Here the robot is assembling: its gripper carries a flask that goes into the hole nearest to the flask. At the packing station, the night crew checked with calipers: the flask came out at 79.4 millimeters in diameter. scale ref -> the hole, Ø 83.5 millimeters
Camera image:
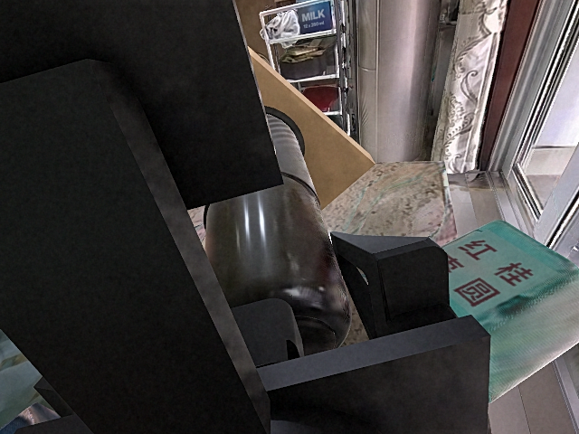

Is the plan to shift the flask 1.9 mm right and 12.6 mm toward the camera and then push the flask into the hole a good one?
Not yet. That move goes the wrong way. Tilt the flask's rear end 4 deg left and 4 deg away from the camera, pivoting on its leading end. Move the flask 1.9 mm right and 12.6 mm away from the camera. Then guide it straight in.
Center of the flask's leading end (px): (255, 156)
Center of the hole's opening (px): (257, 152)
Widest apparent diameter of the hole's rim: 84 px
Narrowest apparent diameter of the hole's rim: 74 px
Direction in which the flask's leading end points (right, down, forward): [-0.15, -0.62, 0.77]
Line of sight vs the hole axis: 30 deg
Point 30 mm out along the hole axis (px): (257, 168)
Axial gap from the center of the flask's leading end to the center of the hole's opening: 29.8 mm
